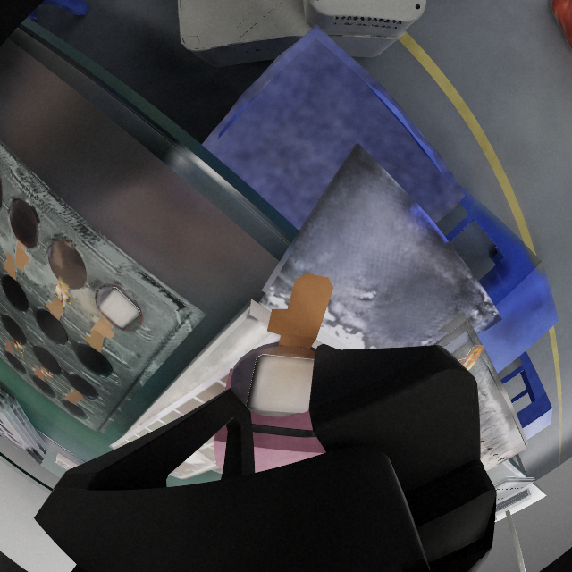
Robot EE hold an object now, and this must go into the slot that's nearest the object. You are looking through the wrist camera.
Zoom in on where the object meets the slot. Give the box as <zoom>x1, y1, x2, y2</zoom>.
<zoom>120, 250, 390, 520</zoom>
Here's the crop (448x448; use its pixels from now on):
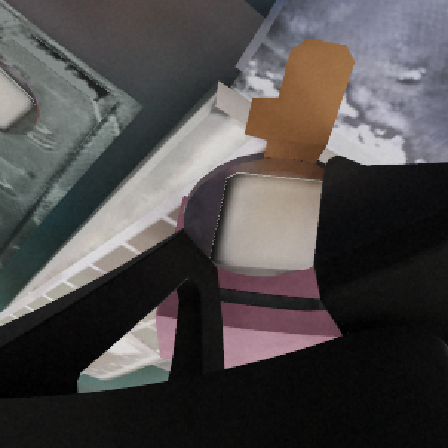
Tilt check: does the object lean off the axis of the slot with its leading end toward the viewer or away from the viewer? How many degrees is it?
toward, 5 degrees
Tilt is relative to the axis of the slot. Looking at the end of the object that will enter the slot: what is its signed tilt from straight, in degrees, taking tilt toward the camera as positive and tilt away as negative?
5°
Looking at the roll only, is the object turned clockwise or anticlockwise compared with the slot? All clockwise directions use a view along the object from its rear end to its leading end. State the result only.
anticlockwise
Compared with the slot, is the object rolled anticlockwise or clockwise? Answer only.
anticlockwise
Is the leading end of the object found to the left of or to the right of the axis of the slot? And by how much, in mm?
left, 1.5 mm
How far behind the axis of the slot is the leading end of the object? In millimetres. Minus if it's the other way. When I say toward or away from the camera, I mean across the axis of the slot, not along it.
-6.8
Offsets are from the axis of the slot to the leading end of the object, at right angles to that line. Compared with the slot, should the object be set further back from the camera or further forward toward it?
Further back
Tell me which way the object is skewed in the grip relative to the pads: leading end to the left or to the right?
left
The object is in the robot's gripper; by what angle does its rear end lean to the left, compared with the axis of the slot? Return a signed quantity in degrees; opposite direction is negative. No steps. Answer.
-1
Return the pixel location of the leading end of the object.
[256, 273]
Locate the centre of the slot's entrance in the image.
[255, 299]
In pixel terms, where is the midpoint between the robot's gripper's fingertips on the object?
[268, 215]
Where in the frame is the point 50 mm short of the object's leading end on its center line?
[295, 127]
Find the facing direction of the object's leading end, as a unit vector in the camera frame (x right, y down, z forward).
[-0.19, 0.87, 0.45]
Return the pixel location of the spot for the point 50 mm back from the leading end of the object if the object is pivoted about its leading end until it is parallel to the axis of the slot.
[287, 138]
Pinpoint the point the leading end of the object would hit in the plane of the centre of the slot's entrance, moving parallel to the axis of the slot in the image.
[245, 315]
